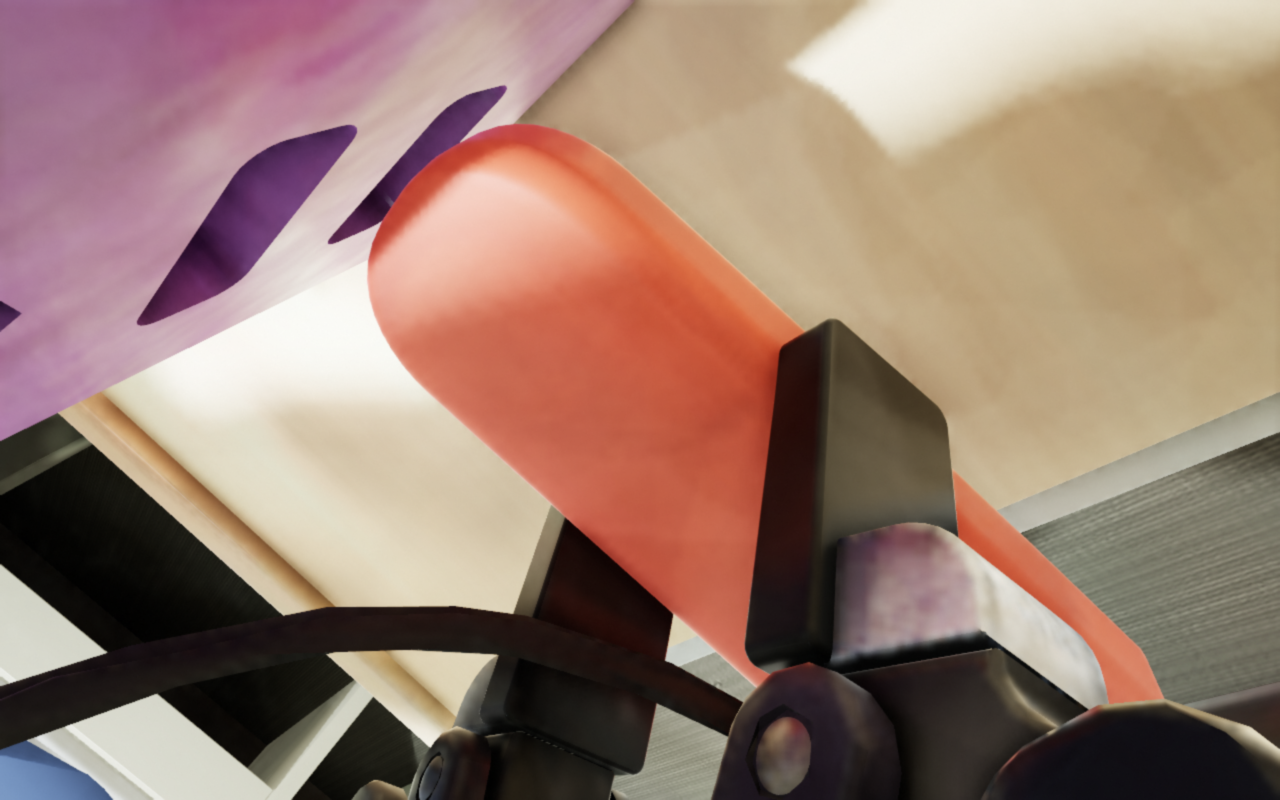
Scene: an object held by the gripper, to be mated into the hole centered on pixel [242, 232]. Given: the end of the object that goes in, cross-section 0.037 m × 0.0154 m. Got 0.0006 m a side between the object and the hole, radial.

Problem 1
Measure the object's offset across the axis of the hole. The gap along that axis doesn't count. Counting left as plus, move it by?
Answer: 18.5 mm

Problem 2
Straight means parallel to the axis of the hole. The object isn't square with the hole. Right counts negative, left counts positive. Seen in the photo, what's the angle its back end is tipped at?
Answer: -10°

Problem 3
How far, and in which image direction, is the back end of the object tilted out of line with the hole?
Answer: 10° to the right
